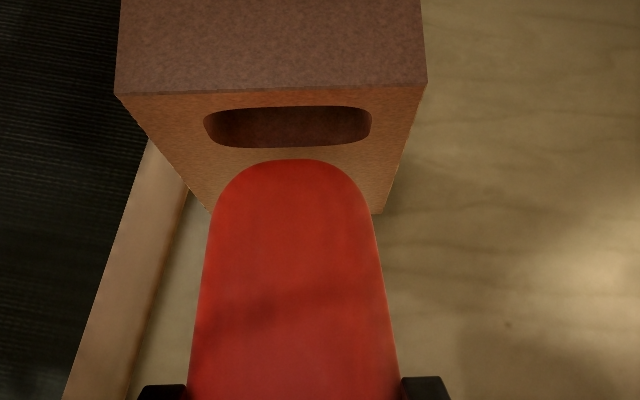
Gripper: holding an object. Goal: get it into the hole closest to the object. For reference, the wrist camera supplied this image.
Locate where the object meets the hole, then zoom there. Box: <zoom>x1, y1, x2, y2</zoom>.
<zoom>170, 10, 560, 400</zoom>
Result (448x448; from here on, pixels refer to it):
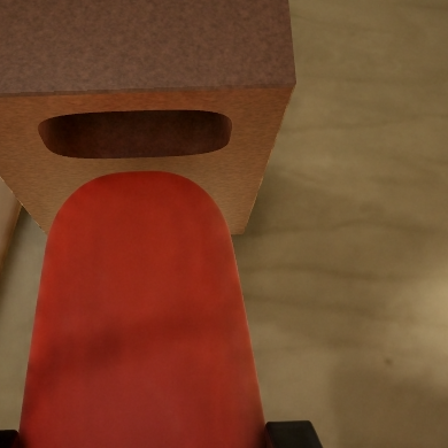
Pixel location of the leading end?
(139, 185)
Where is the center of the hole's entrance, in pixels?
(136, 136)
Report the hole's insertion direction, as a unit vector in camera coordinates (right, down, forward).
[-0.03, -0.96, 0.28]
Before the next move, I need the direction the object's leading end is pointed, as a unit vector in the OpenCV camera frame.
[-0.04, -0.87, 0.49]
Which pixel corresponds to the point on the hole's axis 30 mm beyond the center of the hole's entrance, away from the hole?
(138, 295)
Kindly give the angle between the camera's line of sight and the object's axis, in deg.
58
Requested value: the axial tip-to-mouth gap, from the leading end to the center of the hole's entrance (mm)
6.4
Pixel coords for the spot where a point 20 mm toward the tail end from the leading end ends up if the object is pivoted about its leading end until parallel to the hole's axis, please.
(140, 285)
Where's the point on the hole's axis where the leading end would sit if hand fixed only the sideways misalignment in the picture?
(136, 168)
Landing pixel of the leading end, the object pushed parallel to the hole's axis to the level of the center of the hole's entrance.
(138, 155)
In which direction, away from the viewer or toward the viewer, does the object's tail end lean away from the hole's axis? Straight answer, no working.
toward
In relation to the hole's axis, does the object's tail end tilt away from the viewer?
no
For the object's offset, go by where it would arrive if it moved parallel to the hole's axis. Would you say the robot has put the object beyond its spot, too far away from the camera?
Yes
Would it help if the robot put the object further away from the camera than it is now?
No
